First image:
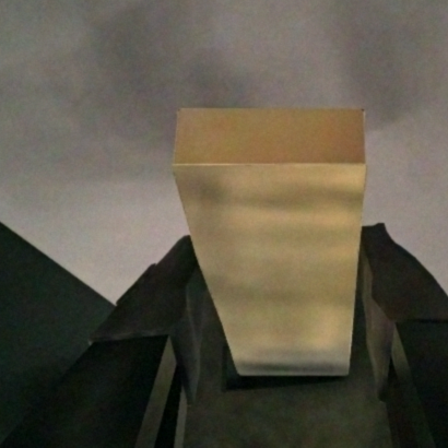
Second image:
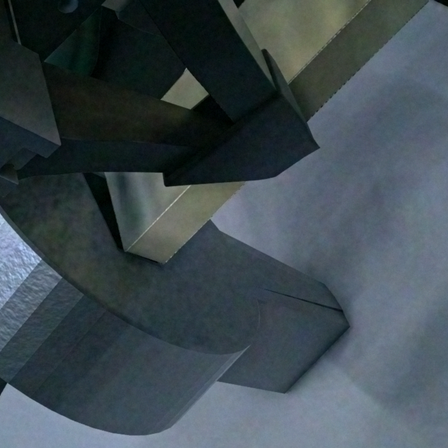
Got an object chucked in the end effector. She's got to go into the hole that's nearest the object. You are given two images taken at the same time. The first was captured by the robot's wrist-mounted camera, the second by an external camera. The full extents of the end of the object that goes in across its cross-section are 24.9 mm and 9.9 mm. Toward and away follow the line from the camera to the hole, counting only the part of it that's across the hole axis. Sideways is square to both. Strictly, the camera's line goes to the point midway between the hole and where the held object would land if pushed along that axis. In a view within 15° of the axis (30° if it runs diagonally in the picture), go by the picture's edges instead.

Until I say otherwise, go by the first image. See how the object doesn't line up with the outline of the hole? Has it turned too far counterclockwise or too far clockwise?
clockwise

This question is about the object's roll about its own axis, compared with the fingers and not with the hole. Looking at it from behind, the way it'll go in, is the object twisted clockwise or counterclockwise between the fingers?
clockwise

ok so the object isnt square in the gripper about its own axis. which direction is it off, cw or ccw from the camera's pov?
cw

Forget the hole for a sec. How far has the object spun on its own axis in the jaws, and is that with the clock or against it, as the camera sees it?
2 degrees with the clock

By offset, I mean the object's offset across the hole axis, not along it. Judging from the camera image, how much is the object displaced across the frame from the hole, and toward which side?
3 mm toward the right

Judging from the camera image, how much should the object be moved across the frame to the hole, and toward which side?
3 mm toward the left

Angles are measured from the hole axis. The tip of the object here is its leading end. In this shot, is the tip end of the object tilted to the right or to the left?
It's tilted to the left.

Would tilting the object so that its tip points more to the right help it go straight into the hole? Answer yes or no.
yes

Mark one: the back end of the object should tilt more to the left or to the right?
left

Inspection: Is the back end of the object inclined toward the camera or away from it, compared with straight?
The back end is inclined 7° toward the camera.
